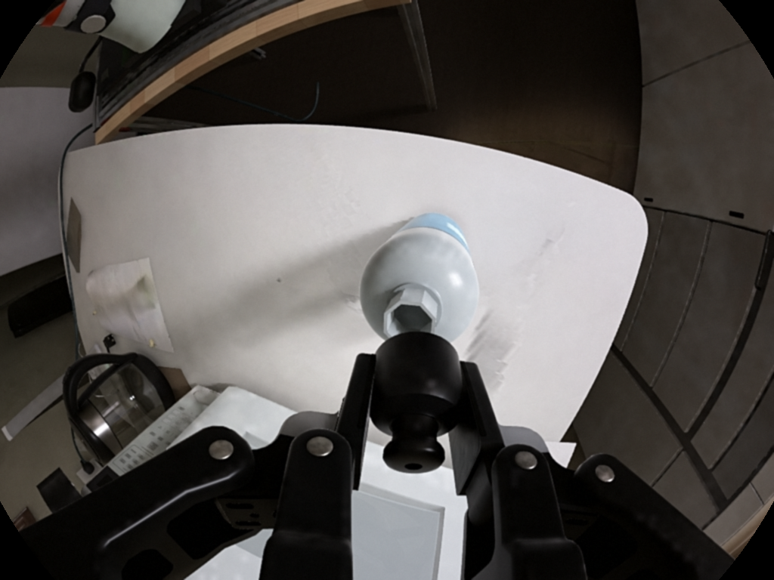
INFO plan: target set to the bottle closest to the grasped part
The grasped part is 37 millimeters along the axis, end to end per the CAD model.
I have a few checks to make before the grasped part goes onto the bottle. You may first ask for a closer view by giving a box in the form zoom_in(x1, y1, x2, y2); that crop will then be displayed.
zoom_in(280, 270, 560, 550)
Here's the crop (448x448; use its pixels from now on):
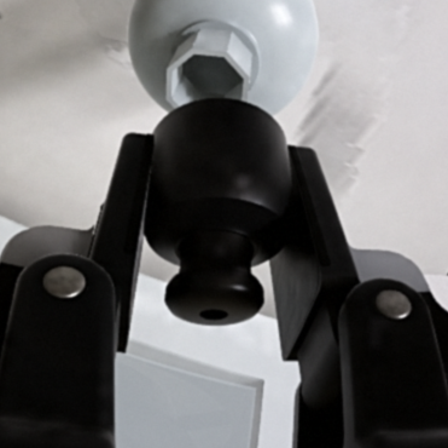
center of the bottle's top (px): [206, 88]
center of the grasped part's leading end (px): [218, 146]
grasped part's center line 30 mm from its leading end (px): [215, 278]
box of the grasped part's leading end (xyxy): [150, 94, 286, 188]
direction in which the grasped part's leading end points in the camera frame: [0.08, -0.55, 0.83]
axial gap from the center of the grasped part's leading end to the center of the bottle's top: 0.0272 m
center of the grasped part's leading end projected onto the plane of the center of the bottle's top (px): [229, 88]
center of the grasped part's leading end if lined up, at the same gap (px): [189, 145]
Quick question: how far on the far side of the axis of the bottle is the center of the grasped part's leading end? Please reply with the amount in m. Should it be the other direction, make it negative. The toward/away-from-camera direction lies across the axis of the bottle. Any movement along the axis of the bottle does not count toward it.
-0.0015
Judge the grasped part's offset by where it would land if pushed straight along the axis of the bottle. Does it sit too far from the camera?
No.
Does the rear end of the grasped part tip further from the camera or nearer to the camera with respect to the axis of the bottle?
further
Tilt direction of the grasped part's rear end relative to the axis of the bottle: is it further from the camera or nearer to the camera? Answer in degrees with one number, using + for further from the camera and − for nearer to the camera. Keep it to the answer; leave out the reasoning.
13
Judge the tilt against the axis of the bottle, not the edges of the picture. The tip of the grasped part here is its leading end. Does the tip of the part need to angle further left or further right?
Further right
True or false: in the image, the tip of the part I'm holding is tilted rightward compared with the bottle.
False
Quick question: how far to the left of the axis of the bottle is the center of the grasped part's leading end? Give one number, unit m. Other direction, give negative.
-0.0057
